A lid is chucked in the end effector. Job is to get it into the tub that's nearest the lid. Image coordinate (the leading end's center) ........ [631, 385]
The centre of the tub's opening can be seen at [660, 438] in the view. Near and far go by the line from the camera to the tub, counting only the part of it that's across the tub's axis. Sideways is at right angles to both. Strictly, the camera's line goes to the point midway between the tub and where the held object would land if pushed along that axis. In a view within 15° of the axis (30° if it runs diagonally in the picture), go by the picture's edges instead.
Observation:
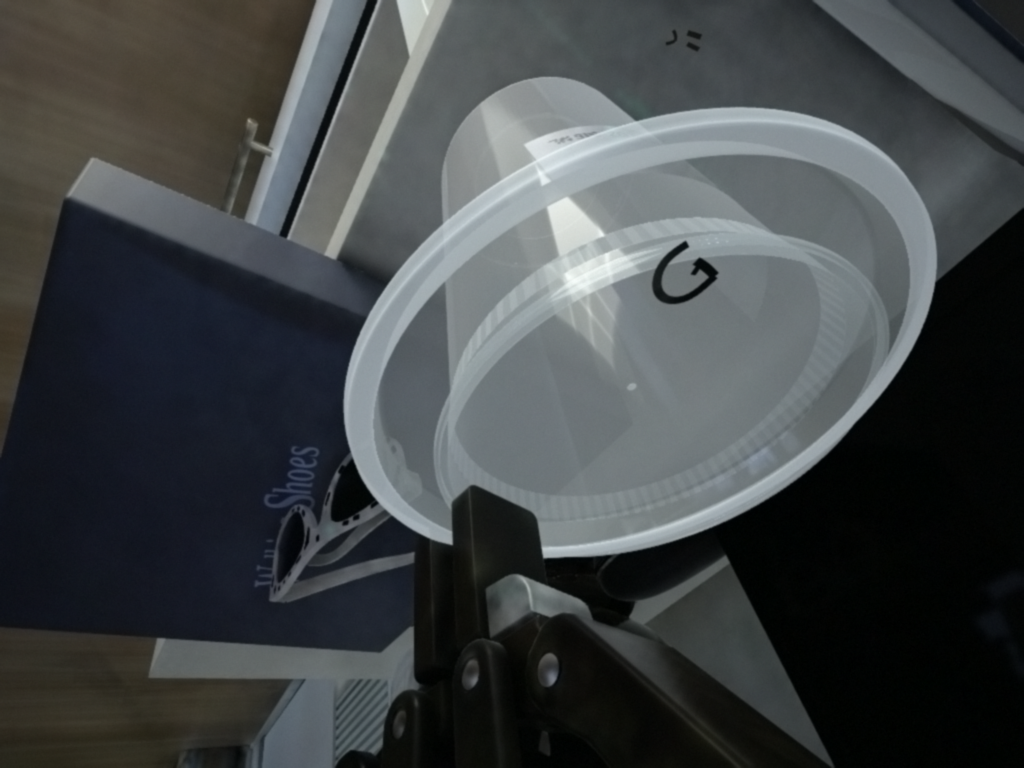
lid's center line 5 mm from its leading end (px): [639, 402]
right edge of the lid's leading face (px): [879, 270]
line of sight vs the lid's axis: 51.9 deg
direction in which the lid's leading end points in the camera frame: [-0.20, -0.71, 0.67]
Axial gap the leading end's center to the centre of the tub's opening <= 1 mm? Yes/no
no
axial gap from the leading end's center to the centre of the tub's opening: 7.3 mm
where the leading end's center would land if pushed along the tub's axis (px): [619, 361]
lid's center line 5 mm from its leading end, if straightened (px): [639, 402]
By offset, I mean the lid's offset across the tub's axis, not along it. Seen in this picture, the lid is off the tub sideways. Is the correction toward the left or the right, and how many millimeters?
Toward the right, 0.7 mm
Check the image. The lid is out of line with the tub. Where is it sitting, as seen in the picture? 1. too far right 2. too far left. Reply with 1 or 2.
2
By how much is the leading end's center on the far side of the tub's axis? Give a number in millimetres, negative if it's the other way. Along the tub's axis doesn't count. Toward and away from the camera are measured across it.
-33.5
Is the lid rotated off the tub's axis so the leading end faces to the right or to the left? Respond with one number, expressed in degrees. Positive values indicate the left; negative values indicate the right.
0.0
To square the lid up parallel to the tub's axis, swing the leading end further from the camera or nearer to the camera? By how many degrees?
further, 1.5 deg
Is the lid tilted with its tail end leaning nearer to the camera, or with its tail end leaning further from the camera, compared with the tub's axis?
further
